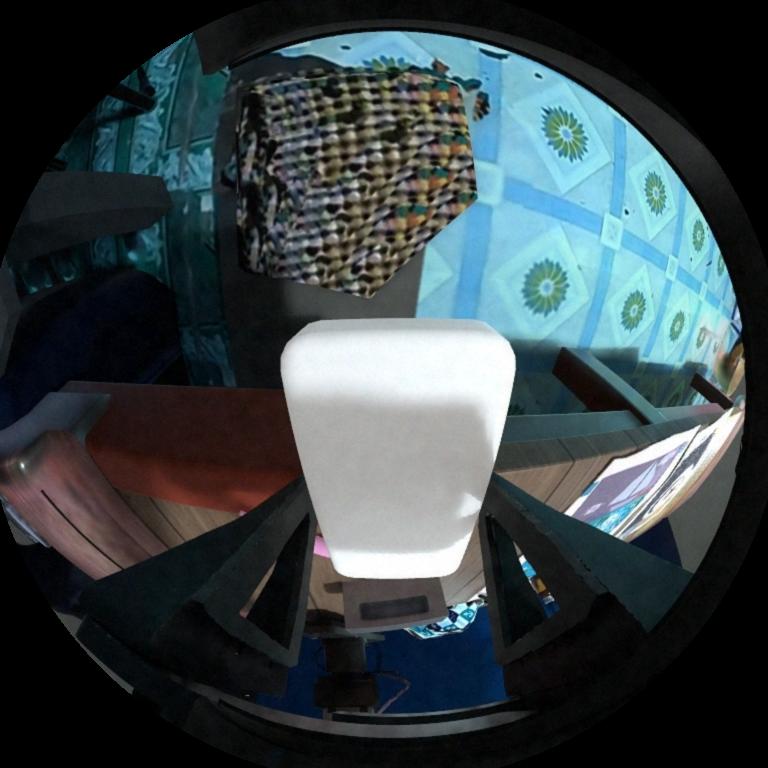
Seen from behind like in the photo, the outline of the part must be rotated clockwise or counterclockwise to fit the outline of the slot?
counterclockwise

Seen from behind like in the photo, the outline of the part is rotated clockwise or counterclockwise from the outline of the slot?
clockwise

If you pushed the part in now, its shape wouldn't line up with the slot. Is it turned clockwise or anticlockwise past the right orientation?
It's turned clockwise past it.

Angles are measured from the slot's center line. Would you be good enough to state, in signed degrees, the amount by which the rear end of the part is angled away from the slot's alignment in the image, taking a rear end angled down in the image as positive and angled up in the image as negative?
-5.5°

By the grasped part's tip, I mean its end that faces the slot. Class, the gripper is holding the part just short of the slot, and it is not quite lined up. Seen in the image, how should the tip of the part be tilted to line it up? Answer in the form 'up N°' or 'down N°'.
up 5.5°

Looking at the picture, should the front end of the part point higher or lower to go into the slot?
higher
